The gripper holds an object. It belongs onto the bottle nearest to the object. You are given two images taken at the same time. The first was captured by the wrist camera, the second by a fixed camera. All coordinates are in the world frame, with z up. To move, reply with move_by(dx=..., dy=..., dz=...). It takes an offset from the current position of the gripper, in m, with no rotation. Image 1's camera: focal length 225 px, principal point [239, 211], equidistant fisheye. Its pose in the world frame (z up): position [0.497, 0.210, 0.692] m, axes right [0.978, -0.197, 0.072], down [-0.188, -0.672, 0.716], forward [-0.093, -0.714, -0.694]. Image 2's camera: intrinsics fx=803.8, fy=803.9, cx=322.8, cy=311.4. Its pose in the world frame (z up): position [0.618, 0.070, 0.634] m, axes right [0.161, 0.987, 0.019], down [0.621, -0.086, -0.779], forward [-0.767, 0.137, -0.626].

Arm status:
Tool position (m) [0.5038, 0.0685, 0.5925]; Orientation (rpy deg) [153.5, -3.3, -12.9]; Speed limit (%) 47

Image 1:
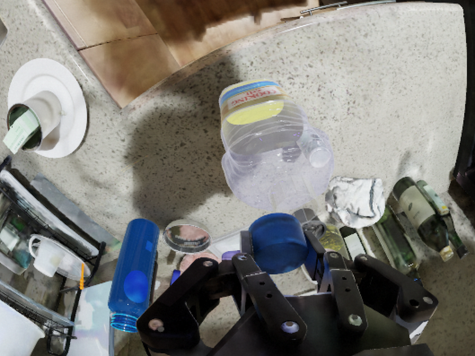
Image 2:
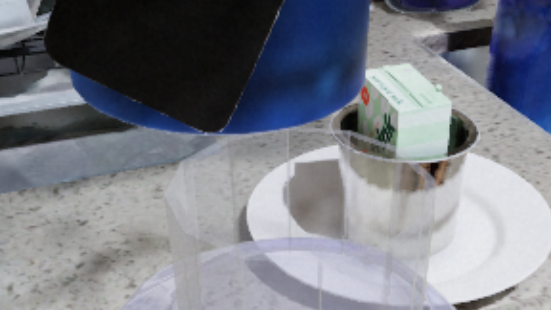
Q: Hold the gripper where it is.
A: move_by(dx=0.0000, dy=0.0000, dz=0.0000)
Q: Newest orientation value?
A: [153.5, -3.3, -12.9]
